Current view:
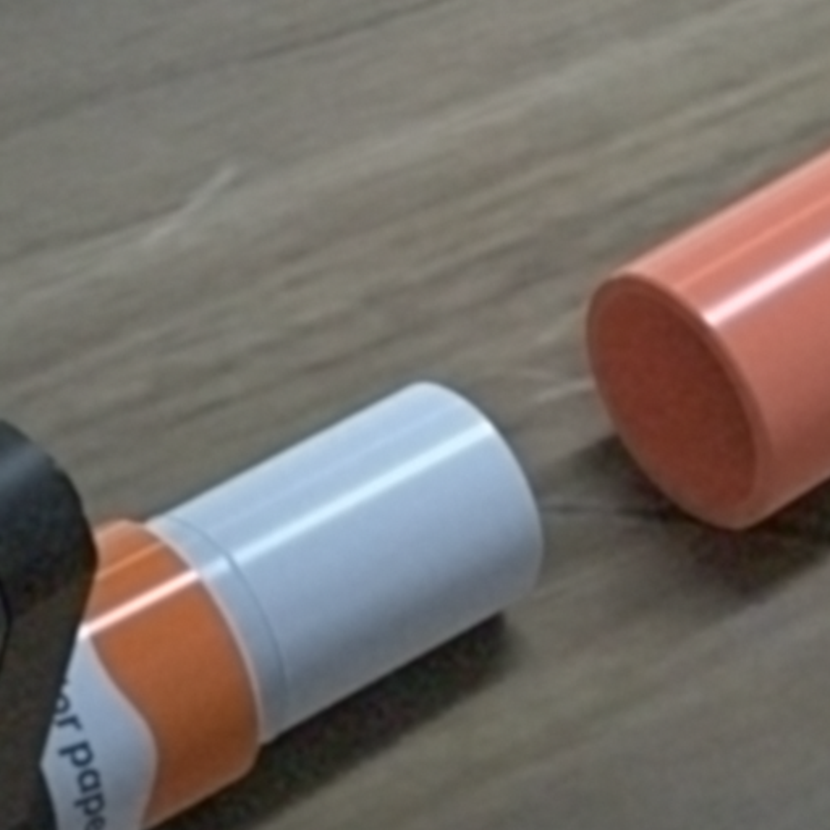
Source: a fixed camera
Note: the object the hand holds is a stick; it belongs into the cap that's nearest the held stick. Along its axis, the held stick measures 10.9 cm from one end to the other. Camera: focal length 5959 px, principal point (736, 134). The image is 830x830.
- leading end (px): (467, 491)
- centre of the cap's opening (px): (675, 402)
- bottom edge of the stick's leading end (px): (524, 595)
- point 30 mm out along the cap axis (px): (408, 561)
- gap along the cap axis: 19 mm
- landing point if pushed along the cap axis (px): (637, 390)

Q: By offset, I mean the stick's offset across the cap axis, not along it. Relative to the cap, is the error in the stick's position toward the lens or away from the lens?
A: Away from the lens

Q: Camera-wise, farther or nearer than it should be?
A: Farther

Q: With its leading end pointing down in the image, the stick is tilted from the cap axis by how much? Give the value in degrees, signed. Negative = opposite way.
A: 2.0

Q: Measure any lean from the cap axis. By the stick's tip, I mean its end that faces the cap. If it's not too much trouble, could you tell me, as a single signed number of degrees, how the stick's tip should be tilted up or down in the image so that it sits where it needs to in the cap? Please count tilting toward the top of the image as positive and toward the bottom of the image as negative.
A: +2.0°

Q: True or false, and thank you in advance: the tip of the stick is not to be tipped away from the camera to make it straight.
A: True

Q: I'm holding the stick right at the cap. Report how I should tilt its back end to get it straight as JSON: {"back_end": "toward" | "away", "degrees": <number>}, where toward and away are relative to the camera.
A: {"back_end": "away", "degrees": 2.5}
